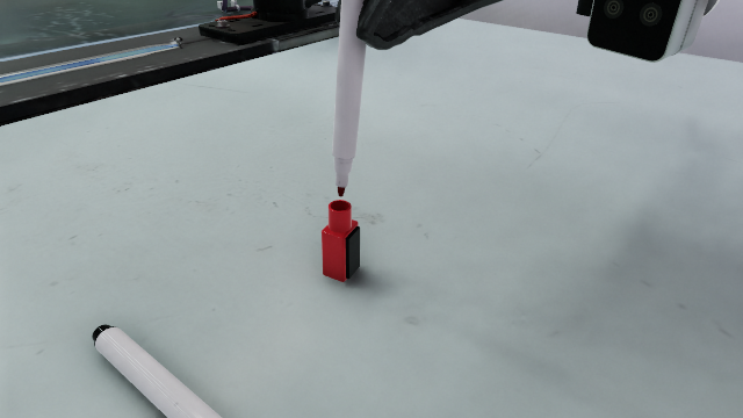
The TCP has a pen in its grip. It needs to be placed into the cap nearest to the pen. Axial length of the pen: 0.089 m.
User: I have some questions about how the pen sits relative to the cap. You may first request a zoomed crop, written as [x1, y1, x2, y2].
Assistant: [270, 120, 390, 240]
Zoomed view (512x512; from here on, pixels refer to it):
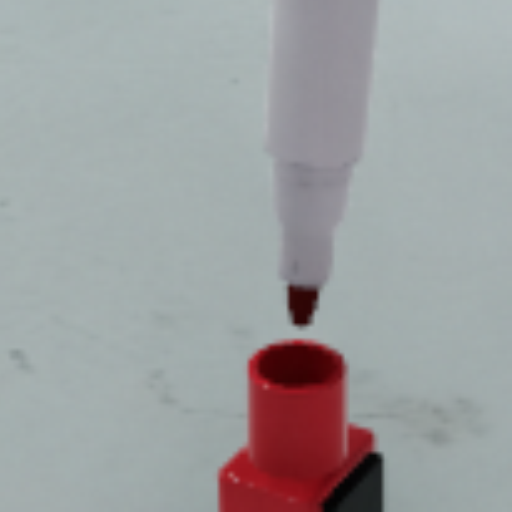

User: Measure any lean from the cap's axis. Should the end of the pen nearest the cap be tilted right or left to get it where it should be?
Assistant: right

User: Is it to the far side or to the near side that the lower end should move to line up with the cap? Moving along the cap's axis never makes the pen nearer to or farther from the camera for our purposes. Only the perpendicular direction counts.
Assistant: near side

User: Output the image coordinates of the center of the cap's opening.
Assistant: [296, 365]

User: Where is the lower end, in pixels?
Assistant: [300, 324]

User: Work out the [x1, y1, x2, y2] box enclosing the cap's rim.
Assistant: [256, 344, 336, 387]

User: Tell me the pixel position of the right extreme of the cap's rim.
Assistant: [337, 365]

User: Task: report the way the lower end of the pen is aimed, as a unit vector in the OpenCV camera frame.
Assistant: [-0.10, 0.85, 0.52]

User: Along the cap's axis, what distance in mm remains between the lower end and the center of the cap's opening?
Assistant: 2.7 mm

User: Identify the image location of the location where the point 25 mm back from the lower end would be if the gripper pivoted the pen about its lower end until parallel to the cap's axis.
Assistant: [297, 79]

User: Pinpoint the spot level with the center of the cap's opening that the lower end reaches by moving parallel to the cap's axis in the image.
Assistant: [300, 348]

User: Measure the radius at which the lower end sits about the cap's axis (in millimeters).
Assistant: 2.9 mm
